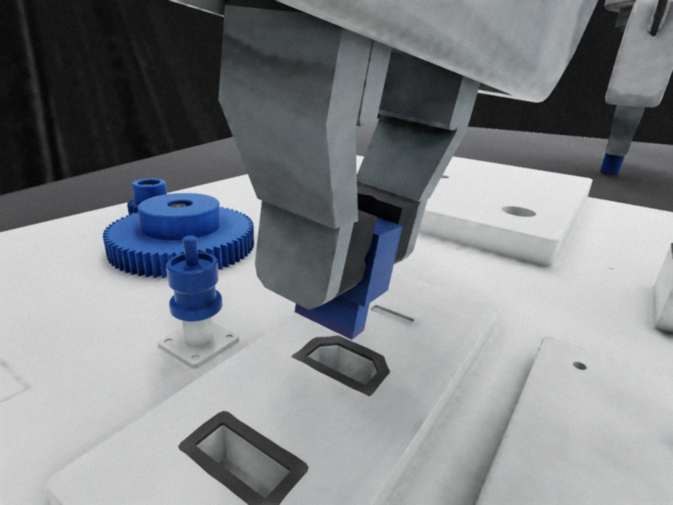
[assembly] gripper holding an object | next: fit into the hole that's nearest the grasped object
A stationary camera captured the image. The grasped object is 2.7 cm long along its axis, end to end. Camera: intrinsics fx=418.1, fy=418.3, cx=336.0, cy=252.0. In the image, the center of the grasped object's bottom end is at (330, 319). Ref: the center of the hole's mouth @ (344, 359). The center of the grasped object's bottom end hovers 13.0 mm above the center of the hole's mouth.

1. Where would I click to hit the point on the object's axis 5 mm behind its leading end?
(334, 301)
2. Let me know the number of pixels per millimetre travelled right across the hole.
3.8
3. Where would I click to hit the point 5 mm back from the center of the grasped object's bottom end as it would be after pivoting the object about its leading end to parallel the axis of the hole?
(331, 302)
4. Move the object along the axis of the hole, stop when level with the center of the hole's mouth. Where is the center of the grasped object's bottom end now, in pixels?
(328, 362)
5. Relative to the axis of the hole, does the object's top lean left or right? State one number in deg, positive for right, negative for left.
+6.4
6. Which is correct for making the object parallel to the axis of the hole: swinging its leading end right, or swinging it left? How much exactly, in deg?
6.4 degrees right
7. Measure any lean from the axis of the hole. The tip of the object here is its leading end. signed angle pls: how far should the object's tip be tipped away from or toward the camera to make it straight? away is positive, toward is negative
+3.6°
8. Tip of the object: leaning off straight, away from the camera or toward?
Toward
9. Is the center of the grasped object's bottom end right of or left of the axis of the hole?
Left
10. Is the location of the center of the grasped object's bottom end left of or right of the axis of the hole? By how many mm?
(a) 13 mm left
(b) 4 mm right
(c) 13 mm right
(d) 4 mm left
d
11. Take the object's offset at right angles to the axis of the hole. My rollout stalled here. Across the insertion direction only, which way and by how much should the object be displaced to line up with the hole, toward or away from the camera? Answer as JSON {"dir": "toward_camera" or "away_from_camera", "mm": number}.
{"dir": "away_from_camera", "mm": 1}
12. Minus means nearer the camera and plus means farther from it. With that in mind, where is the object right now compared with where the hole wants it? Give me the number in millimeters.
-1 mm
